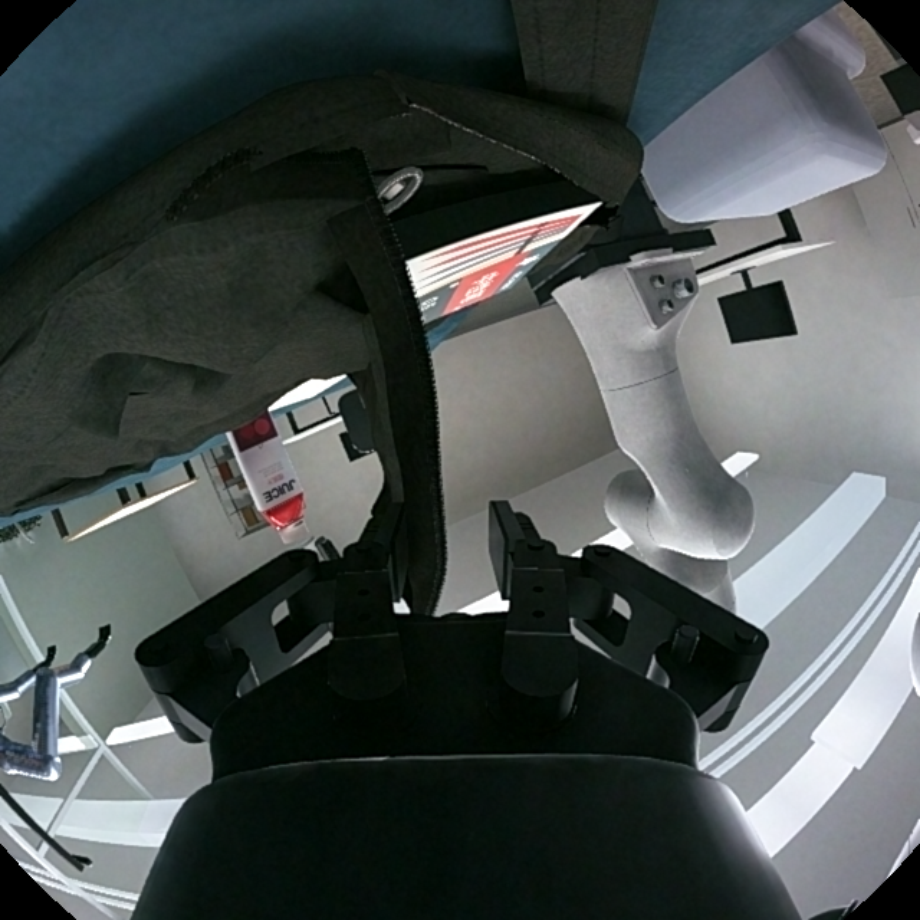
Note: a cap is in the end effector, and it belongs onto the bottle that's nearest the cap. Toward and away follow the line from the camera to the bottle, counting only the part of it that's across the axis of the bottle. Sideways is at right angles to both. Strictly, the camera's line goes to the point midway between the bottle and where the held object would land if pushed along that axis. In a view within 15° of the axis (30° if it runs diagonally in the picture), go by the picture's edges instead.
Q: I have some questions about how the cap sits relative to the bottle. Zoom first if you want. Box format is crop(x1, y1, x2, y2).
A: crop(220, 480, 370, 630)
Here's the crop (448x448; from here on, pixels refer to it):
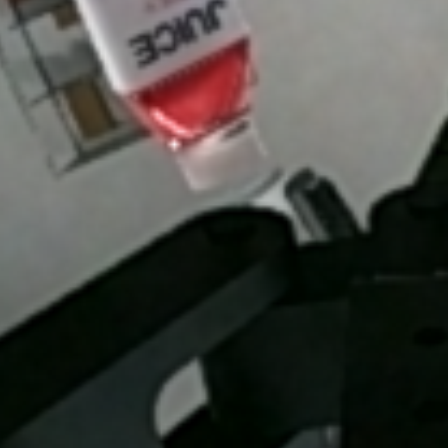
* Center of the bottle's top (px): x=229, y=171
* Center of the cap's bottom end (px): x=240, y=190
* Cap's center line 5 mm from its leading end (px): x=246, y=200
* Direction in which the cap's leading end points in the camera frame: [-0.47, -0.86, -0.17]
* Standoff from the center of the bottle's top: 9.7 mm
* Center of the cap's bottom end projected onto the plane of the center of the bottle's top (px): x=230, y=170
